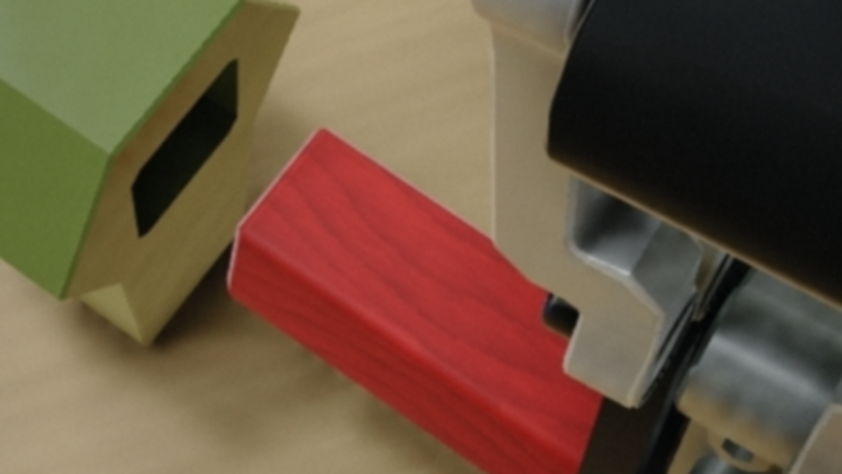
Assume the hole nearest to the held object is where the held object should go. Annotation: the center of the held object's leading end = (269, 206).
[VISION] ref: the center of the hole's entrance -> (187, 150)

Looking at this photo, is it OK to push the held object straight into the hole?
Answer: Not yet. Turn the held object 6° counterclockwise, as seen from its rear end. Then push it straight in.

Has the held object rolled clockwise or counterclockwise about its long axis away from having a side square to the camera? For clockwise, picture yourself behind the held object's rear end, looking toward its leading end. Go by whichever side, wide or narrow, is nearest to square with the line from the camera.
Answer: Clockwise
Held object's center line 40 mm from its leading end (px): (557, 402)
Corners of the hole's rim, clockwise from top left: (238, 51), (237, 122), (139, 243), (130, 181)
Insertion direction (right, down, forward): [-0.81, -0.55, 0.18]
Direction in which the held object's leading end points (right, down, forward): [-0.82, -0.55, 0.17]
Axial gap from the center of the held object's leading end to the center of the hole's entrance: 12.1 mm
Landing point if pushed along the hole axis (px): (187, 150)
